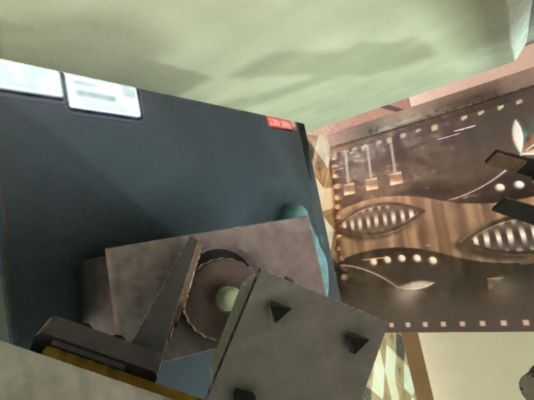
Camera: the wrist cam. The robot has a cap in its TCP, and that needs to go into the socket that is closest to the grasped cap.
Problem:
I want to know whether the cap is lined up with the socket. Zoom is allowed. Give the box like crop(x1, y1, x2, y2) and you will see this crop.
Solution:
crop(120, 190, 300, 370)
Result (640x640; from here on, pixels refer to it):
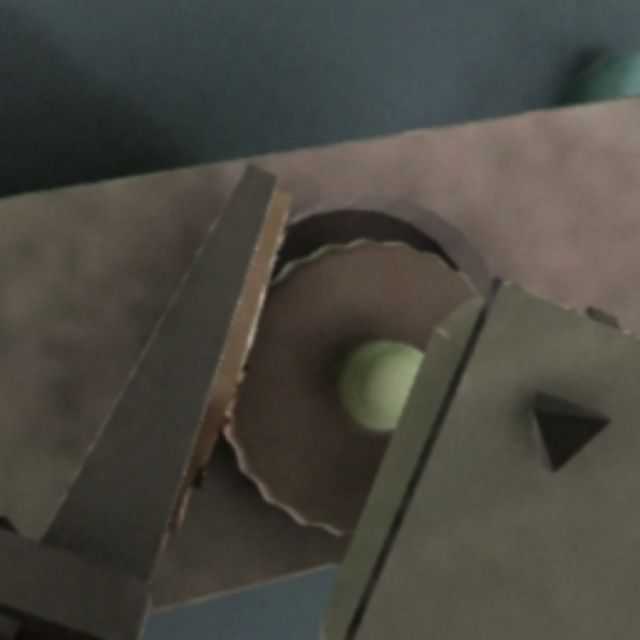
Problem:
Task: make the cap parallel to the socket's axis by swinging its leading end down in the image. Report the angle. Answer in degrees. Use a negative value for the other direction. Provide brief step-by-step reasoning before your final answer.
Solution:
Leading end at (362, 384)
20 mm back along its center line: (392, 385)
If it were straight, that would be at (391, 383)
The difference has a component of 2.3 px down in the image
At about 9.03 px/mm, that's 2.3 / 9.03 = 0.3 mm
Its rear end leans asin(0.3 / 20) = 1° that way, so its leading end points up in the image
So: +1
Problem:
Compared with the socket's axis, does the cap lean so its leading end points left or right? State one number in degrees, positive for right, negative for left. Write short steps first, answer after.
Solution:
Leading end at (362, 384)
20 mm back along its center line: (392, 385)
If it were straight, that would be at (391, 383)
The difference has a component of 1.5 px right
At about 8.68 px/mm, that's 1.5 / 8.68 = 0.2 mm
Its rear end leans asin(0.2 / 20) = 1° that way, so its leading end points left
So: -1
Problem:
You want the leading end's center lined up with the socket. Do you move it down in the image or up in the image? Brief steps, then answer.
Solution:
Leading end at (362, 384), socket at (370, 333)
Gap along the axis ≈ 4.4 mm
Pushed straight in, it lands at (356, 384)
Its miss has a component of 50.4 px down in the image
Scale that way ≈ 7.82 px/mm
Offset = 50.4 / 7.82 = 6.4 mm
So: Up
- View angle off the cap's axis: 10 degrees
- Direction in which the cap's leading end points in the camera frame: [-0.28, 0.23, 0.93]
